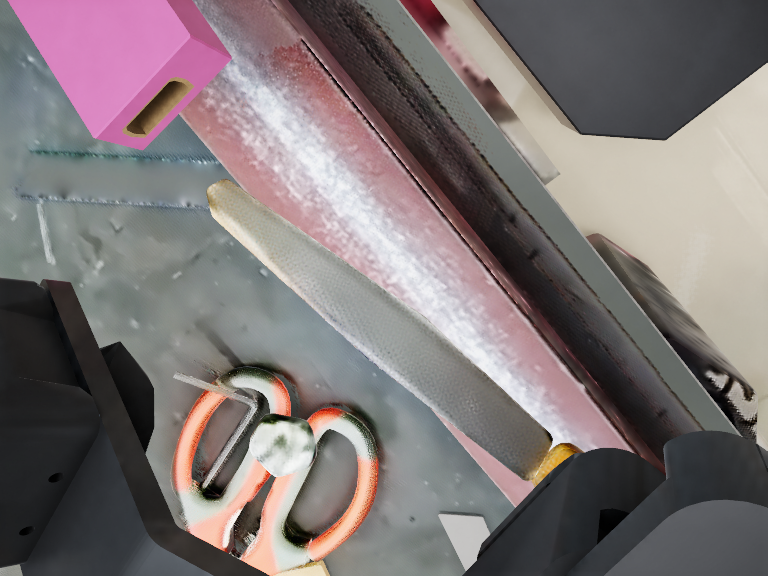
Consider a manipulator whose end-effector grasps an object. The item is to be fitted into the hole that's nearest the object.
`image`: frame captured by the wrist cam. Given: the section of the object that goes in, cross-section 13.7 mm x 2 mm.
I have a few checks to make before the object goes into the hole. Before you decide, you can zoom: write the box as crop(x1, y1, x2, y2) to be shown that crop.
crop(0, 0, 400, 400)
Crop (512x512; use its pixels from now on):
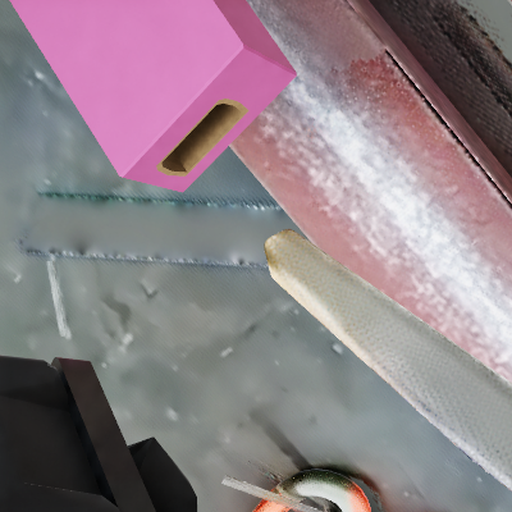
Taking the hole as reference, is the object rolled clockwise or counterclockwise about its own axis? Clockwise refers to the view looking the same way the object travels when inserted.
clockwise
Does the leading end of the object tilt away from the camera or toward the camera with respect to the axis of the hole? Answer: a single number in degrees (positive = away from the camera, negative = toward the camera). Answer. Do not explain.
1
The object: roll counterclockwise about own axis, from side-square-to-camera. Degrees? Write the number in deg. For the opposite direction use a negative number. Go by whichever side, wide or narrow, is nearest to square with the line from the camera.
7
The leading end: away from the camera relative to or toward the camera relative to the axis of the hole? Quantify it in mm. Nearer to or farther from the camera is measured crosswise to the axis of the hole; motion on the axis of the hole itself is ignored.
away, 2.0 mm
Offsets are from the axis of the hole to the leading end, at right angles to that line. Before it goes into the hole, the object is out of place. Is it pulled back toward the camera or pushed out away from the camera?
Pushed out
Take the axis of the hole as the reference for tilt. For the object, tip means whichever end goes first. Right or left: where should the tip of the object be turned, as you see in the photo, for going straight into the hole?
right
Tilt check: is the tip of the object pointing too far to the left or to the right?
left
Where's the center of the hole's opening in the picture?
(202, 139)
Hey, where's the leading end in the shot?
(268, 237)
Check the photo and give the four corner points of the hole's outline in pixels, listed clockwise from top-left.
(220, 100), (246, 111), (185, 174), (157, 167)
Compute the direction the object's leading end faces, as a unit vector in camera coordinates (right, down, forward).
[-0.77, -0.62, 0.17]
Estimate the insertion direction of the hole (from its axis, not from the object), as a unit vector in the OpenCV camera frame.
[-0.56, -0.81, 0.19]
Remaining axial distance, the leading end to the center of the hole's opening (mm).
25.1 mm
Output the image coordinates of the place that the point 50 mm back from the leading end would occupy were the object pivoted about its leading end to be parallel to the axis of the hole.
(403, 442)
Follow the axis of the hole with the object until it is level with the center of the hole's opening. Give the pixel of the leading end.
(206, 143)
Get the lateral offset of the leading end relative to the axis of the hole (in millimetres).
2.0 mm
